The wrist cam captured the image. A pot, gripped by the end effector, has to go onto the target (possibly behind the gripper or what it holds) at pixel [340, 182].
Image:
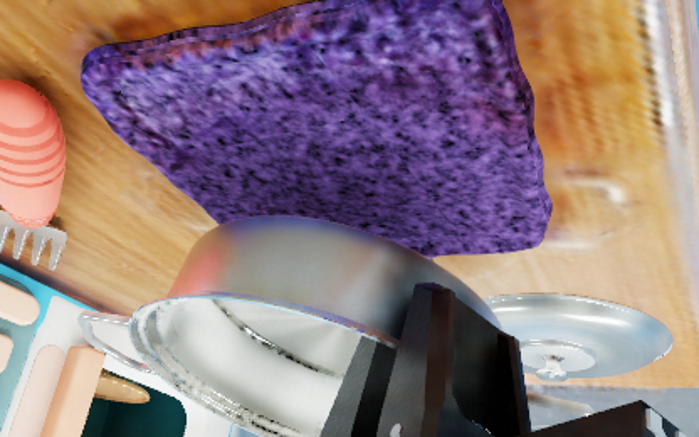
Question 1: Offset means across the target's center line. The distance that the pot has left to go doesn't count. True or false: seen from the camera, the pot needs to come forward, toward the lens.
True

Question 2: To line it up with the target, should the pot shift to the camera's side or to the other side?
the camera's side

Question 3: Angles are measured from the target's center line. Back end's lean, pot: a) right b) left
b

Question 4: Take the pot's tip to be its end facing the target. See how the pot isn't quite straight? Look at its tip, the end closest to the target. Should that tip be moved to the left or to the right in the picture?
Left
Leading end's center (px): (348, 314)
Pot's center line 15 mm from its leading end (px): (332, 360)
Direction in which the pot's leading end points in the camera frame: [0.29, -0.86, 0.43]
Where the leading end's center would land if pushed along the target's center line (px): (370, 205)
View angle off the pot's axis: 64°

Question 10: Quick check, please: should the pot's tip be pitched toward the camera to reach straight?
Yes

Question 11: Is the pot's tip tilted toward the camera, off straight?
No.
